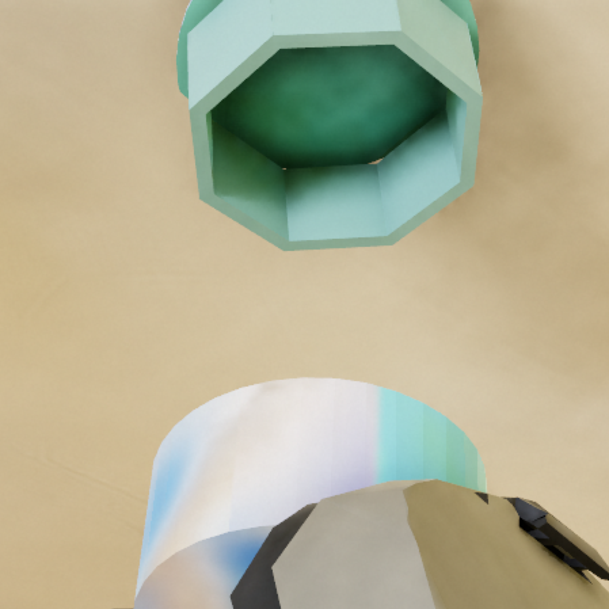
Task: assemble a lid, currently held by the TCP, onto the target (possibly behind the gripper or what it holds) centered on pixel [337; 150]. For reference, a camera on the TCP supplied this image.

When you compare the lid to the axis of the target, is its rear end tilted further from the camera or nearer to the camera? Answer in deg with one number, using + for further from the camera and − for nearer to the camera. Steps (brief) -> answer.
Leading end at (317, 490)
10 mm back along its center line: (313, 592)
If it were straight, that would be at (324, 590)
The difference has a component of 1.7 px further from the camera
At about 6.0 px/mm, that's 1.7 / 6.0 = 0.3 mm
Its rear end leans asin(0.3 / 10) = 2° that way, so its leading end points nearer to the camera
Final answer: 2
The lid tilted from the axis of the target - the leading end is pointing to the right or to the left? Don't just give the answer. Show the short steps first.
Leading end at (317, 490)
10 mm back along its center line: (313, 592)
If it were straight, that would be at (324, 590)
The difference has a component of 11.0 px to the left
At about 12.02 px/mm, that's 11.0 / 12.02 = 0.9 mm
Its rear end leans asin(0.9 / 10) = 5° that way, so its leading end points to the right
Final answer: Right
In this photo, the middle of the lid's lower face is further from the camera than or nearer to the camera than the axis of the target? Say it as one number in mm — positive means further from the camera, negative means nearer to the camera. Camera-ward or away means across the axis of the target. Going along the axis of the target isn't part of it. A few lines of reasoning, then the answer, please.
Leading end at (317, 490), target at (337, 150)
Gap along the axis ≈ 27.4 mm
Pushed straight on, it lands at (302, 264)
Its miss has a component of 110.8 px further from the camera
Scale that way ≈ 7.52 px/mm
Offset = 110.8 / 7.52 = 14.7 mm
Final answer: 14.7
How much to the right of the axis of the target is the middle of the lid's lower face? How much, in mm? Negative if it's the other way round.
-4.3
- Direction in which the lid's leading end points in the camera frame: [-0.01, -0.81, 0.59]
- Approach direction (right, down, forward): [-0.10, -0.78, 0.61]
